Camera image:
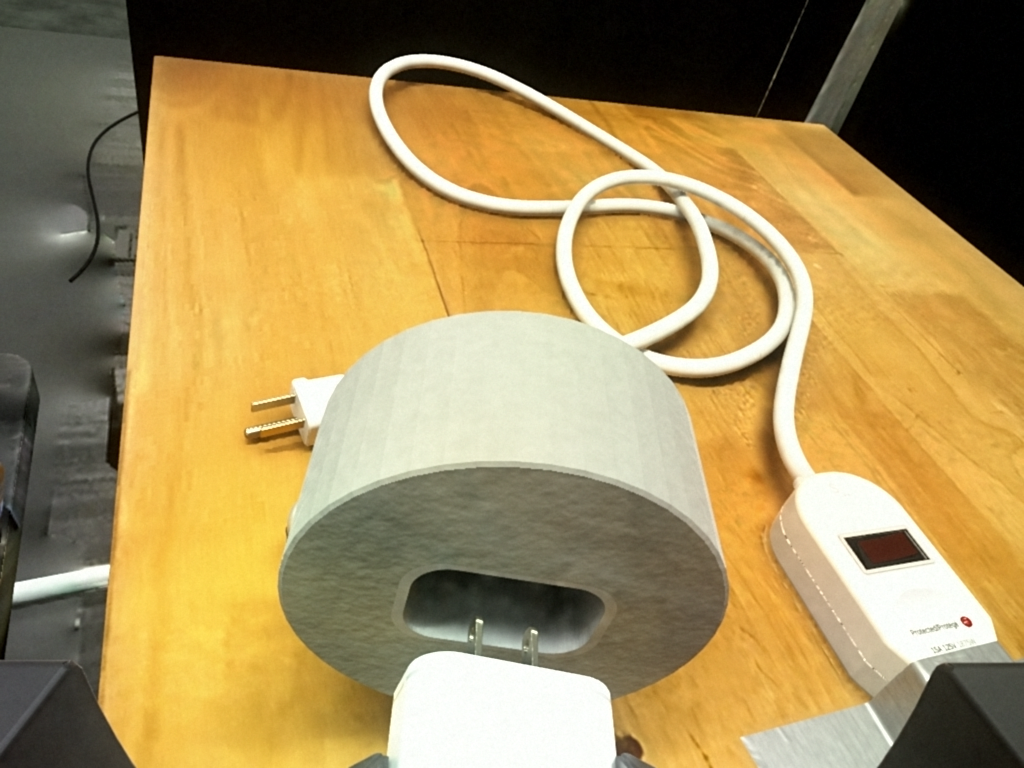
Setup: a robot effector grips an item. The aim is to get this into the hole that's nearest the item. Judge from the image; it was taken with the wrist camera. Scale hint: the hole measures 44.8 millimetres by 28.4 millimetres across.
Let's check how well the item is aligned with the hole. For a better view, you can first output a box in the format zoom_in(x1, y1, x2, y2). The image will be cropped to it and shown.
zoom_in(330, 428, 670, 768)
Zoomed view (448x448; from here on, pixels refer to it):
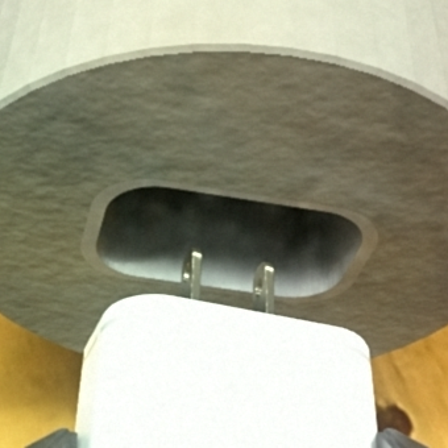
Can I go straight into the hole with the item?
Not yet. Turn the item 6° counterclockwise, as seen from its back end. Move the item 2.9 mm farther from the camera. Then push it straight in.
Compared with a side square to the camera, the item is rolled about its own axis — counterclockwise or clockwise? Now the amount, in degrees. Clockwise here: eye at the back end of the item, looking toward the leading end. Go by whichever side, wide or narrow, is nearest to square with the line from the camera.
clockwise, 19°
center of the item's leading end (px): (227, 259)
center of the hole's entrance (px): (228, 245)
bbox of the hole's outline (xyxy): [96, 186, 362, 296]
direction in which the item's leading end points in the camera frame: [0.00, -0.66, 0.75]
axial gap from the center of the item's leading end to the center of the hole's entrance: 4.5 mm
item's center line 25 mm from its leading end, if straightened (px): (224, 409)
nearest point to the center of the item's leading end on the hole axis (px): (227, 268)
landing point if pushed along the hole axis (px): (228, 236)
